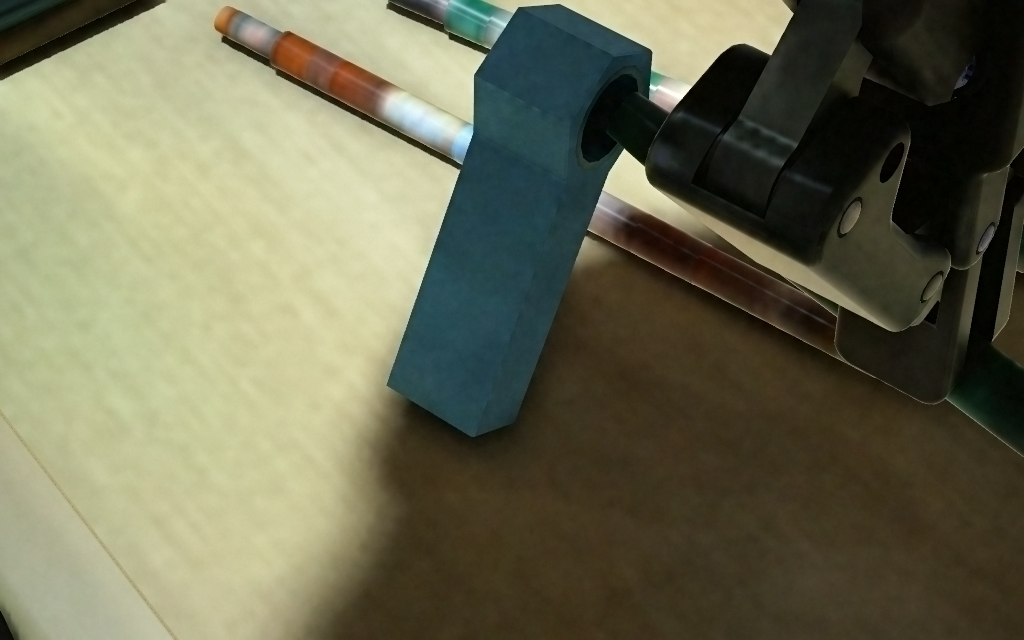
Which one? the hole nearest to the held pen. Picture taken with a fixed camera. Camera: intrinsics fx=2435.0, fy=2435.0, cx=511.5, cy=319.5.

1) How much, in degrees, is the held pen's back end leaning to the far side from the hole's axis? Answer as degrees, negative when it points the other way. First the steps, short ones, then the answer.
If it were straight, the held pen would be seen about 66° from end-on
It's seen about 76° from end-on
Its back end leans 76 - 66 = 10° to the far side, so its leading end points to the near side
So: 10
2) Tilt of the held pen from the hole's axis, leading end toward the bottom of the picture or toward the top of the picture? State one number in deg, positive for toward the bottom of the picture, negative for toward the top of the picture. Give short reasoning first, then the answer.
Leading end at [621, 112]
50 mm back along its center line: [849, 282]
If it were straight, that would be at [863, 238]
The difference has a component of 46.4 px toward the bottom of the picture
At about 5.95 px/mm, that's 46.4 / 5.95 = 7.8 mm
Its back end leans asin(7.8 / 50) = 9° that way, so its leading end points toward the top of the picture
So: -9
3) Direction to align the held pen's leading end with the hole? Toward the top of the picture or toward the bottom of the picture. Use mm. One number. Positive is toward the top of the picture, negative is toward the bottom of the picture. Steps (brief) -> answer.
Leading end at [621, 112], hole at [609, 118]
Gap along the axis ≈ 1.8 mm
Pushed straight in, it lands at [612, 107]
Its miss has a component of 10.5 px toward the top of the picture
Scale that way ≈ 5.72 px/mm
Offset = 10.5 / 5.72 = 1.8 mm
So: -1.8
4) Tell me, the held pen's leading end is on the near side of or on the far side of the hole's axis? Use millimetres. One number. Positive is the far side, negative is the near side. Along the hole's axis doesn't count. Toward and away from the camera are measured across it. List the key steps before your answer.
Leading end at [621, 112], hole at [609, 118]
Gap along the axis ≈ 1.8 mm
Pushed straight in, it lands at [612, 107]
Its miss has a component of 2.3 px to the near side
Scale that way ≈ 2.35 px/mm
Offset = 2.3 / 2.35 = 1.0 mm
So: -1.0
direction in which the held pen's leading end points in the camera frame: [-0.77, -0.60, 0.22]
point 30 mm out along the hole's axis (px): [751, 192]
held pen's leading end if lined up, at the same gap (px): [618, 122]
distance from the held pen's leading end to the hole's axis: 2.1 mm
